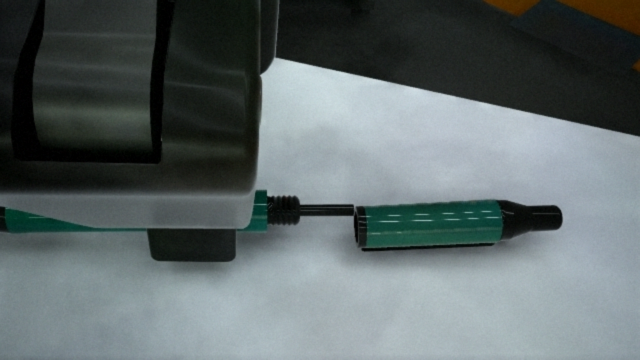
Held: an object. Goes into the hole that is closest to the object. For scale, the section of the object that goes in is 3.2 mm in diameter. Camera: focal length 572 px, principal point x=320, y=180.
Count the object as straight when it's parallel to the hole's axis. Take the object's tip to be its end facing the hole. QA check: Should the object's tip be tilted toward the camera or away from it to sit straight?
The tip should be tilted 3° toward the camera.

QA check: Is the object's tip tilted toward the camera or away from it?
The tip is tilted 3° away from the camera.

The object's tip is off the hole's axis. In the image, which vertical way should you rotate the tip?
Up

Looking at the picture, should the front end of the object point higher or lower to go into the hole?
higher
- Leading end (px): x=353, y=210
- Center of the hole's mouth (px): x=356, y=227
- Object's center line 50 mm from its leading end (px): x=162, y=211
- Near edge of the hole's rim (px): x=358, y=227
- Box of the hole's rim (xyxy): [354, 211, 358, 243]
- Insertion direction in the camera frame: [1.00, -0.05, 0.06]
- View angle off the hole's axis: 83 deg
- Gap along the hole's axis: 0.6 mm
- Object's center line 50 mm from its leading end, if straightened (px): x=164, y=219
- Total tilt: 4 deg
